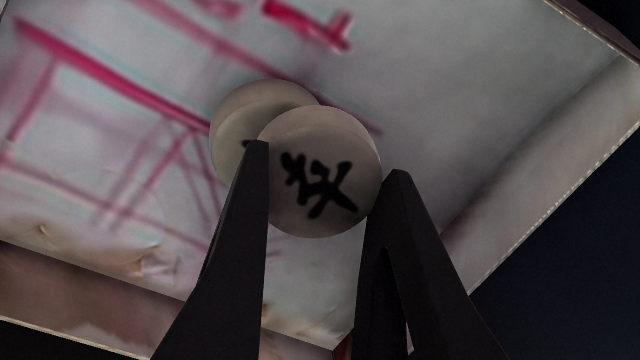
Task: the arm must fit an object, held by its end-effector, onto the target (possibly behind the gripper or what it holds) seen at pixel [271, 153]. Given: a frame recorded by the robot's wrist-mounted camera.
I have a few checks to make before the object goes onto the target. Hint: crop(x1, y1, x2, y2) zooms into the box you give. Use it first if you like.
crop(90, 0, 430, 340)
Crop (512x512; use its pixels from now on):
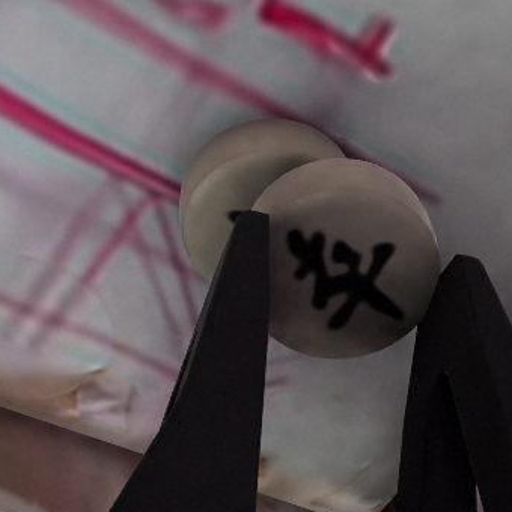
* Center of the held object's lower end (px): (335, 242)
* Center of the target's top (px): (273, 231)
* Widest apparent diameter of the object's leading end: 188 px
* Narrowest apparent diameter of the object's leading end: 163 px
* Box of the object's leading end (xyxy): [241, 155, 428, 321]
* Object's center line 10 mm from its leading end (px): (343, 278)
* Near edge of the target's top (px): (258, 154)
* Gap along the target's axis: 5.9 mm
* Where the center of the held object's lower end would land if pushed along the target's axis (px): (330, 218)

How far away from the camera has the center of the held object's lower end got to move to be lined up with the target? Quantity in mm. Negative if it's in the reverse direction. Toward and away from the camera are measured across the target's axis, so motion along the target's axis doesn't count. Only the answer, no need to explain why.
0.6

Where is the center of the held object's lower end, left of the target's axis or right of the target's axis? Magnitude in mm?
8.5 mm right

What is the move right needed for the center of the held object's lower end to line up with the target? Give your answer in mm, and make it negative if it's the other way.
-8.5

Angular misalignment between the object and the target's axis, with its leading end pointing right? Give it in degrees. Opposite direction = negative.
0

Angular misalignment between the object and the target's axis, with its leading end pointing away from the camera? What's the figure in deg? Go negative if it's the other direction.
7

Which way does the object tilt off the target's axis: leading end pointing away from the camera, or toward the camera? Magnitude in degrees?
7 deg away
